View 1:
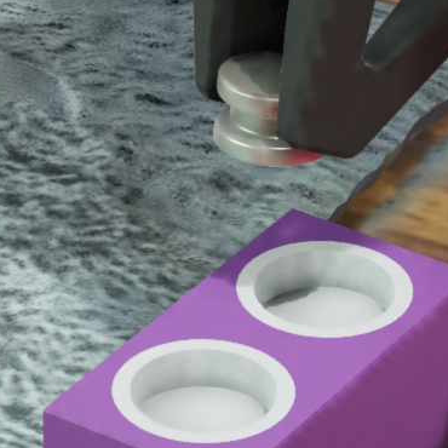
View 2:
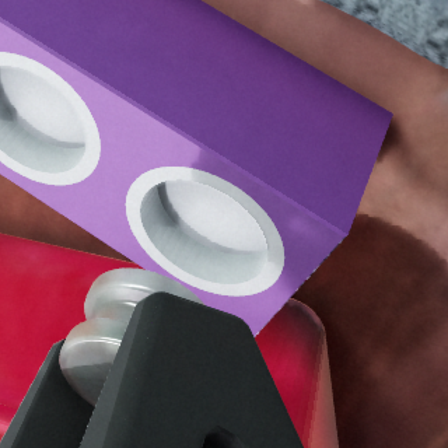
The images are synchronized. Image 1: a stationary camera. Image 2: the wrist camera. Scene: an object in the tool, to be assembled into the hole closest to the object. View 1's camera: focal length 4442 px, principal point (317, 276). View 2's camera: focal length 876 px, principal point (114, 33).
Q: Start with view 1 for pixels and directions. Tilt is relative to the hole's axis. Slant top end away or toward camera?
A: toward
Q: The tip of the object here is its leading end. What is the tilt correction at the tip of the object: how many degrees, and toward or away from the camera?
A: 5° away from the camera
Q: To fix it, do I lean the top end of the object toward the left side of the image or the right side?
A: Left side
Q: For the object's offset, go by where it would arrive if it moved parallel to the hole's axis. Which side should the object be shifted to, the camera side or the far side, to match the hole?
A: The camera side, 3.8 mm.
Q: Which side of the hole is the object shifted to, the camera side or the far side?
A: The far side, 3.8 mm.
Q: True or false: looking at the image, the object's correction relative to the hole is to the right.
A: True
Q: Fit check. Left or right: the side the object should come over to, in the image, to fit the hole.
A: Right
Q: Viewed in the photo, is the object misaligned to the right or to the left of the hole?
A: Left
